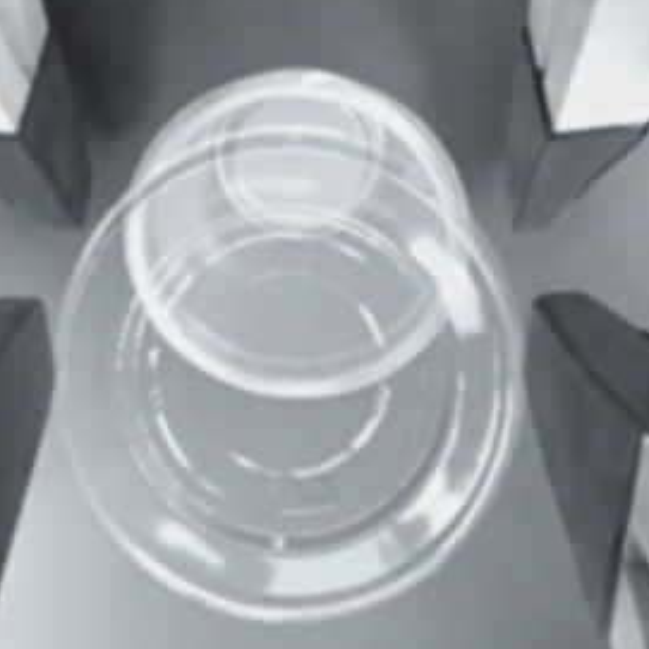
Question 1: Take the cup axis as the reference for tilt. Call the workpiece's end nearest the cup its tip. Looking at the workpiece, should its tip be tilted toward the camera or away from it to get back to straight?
toward
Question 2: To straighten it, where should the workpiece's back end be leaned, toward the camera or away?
It should be leaned away from the camera.
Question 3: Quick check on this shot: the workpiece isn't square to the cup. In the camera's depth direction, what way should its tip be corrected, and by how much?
Toward the camera, 22°
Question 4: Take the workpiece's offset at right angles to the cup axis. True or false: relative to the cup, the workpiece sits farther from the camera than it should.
False
